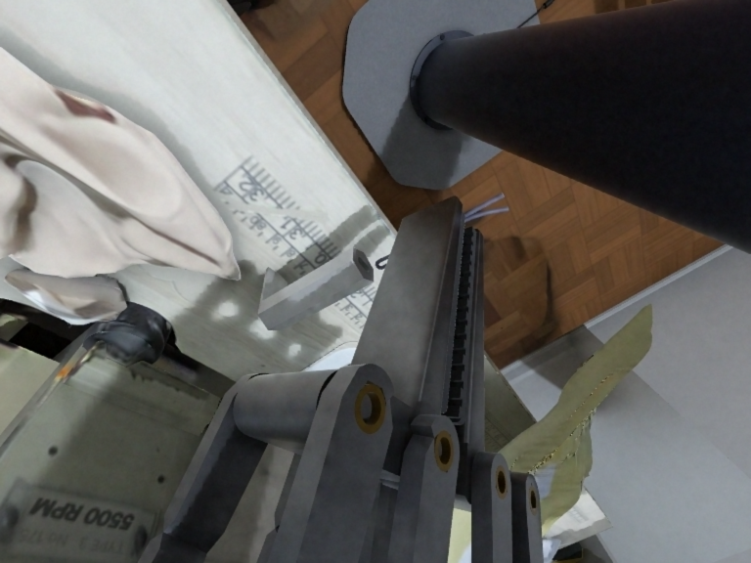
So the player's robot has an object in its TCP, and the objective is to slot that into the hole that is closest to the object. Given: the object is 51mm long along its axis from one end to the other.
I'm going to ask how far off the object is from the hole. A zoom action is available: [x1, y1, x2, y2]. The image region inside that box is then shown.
[330, 220, 430, 320]
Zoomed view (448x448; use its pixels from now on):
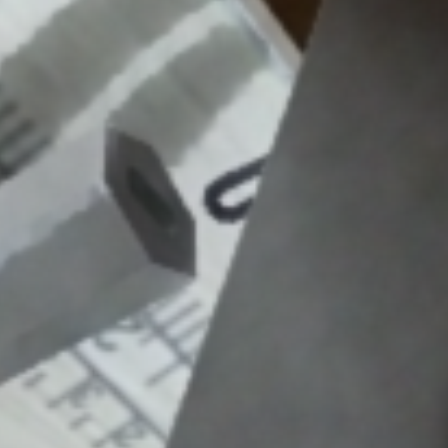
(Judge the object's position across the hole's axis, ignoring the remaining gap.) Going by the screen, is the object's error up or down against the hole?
The error is down on the screen.
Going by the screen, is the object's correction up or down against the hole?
The correction is up on the screen.
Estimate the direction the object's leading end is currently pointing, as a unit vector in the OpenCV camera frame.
[-0.78, 0.40, 0.49]
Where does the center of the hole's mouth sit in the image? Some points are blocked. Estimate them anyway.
(152, 201)
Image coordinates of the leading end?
(207, 212)
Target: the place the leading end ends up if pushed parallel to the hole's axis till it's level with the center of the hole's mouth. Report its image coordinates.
(170, 232)
